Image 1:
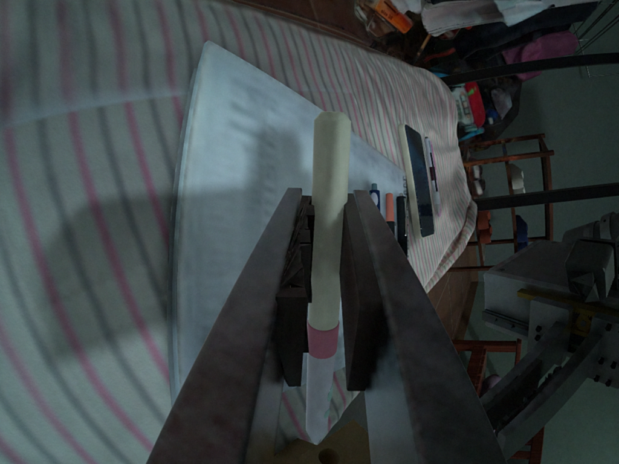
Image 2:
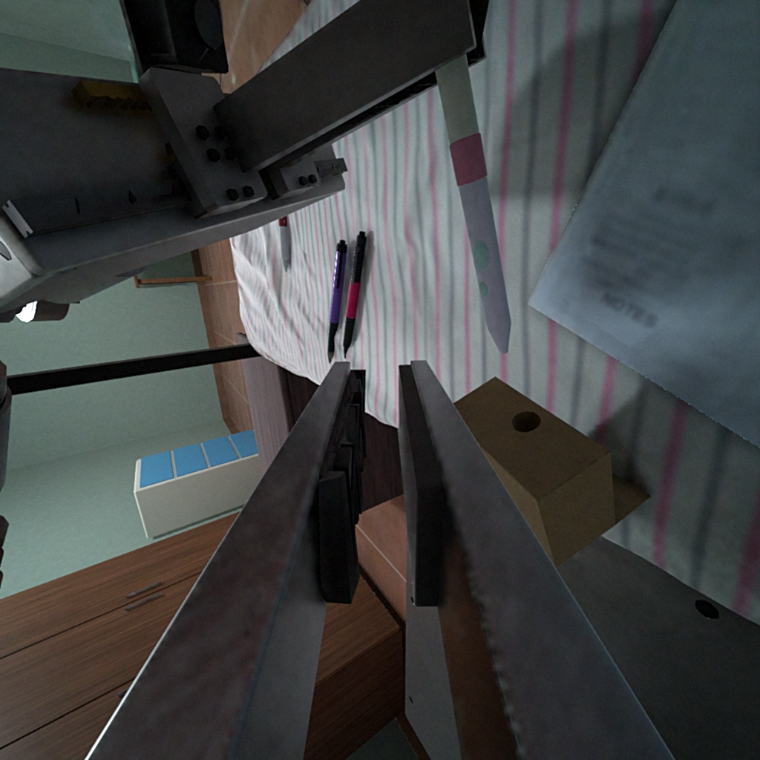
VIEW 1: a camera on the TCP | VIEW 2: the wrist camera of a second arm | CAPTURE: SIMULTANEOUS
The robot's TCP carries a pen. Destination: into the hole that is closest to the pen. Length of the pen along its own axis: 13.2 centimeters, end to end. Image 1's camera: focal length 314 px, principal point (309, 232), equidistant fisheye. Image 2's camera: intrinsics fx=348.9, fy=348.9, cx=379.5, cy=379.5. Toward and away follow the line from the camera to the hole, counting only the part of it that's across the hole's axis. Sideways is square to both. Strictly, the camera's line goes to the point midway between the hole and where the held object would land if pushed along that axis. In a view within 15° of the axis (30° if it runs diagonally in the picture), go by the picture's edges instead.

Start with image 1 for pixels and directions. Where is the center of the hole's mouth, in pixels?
(329, 457)

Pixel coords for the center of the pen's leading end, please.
(315, 440)

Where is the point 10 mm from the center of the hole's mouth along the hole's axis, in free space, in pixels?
(333, 450)

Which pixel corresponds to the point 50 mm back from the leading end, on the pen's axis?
(320, 373)

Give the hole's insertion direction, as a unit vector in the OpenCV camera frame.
[-0.18, 0.89, 0.42]

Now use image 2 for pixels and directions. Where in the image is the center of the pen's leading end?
(504, 352)

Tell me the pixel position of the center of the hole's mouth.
(525, 421)

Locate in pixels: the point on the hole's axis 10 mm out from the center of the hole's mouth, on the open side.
(521, 404)

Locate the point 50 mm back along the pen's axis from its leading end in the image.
(479, 220)

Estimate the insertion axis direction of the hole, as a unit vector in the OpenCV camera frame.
[0.40, 0.74, 0.54]

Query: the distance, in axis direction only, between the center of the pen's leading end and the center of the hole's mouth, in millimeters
27 mm

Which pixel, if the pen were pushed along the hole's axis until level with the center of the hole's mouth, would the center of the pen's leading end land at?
(516, 400)

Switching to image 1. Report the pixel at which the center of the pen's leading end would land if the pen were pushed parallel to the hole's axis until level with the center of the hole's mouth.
(305, 461)

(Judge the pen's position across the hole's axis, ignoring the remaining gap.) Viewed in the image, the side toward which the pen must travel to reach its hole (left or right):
Right

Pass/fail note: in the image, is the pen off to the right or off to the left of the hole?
Off to the left

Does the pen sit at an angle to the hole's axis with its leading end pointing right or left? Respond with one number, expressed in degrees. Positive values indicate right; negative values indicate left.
9.0

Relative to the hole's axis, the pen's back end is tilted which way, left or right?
Left

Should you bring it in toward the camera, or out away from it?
Out away from it

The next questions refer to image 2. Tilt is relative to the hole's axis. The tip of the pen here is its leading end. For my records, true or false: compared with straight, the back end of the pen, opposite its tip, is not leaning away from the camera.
False

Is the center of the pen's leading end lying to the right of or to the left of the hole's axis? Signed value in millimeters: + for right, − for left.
-1

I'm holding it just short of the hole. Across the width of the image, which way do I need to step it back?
To the right.
